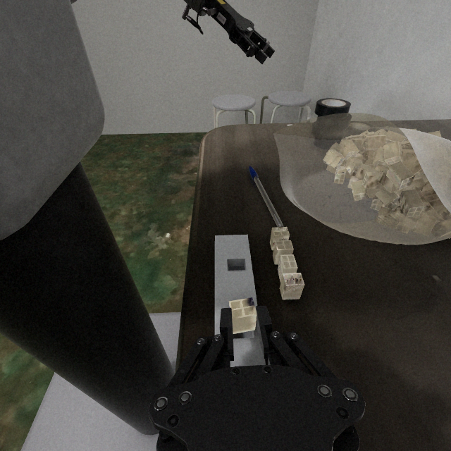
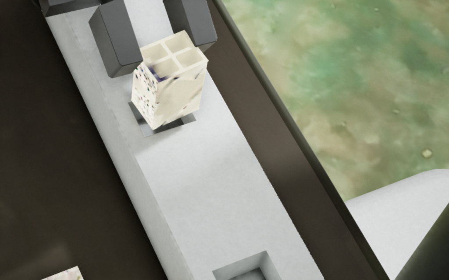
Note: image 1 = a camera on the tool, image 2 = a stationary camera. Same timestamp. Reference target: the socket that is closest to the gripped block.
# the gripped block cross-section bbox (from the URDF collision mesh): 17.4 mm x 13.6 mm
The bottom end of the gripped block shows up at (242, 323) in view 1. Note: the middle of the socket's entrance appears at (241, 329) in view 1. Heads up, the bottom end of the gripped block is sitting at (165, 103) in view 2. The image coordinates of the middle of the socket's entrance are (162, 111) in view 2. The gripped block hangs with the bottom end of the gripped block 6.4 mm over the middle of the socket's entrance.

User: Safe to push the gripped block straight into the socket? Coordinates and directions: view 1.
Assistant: Not yet. Turn the gripped block 8° clockwise, as seen from its tail end. Move the gripped block 1.6 mm closer to the camera. Then push it straight in.

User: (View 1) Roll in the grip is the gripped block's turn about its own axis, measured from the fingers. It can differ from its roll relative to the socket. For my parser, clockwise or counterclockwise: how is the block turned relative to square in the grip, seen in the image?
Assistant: counterclockwise

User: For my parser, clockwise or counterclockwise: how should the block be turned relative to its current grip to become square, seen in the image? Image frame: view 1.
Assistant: clockwise
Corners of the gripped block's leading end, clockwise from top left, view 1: (229, 317), (250, 313), (255, 329), (232, 334)
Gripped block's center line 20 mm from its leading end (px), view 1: (242, 310)
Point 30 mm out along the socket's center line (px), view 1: (243, 309)
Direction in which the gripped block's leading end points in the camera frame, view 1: [0.03, 0.73, 0.69]
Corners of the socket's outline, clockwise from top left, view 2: (127, 102), (178, 87), (196, 120), (144, 137)
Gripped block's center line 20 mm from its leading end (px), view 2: (170, 64)
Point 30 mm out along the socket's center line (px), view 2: (169, 53)
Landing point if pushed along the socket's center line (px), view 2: (163, 115)
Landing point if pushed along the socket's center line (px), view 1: (241, 327)

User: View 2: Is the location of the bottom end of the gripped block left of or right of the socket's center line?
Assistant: Right

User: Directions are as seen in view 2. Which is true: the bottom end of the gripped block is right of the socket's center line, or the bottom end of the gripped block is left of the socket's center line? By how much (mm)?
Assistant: Right, 0.7 mm
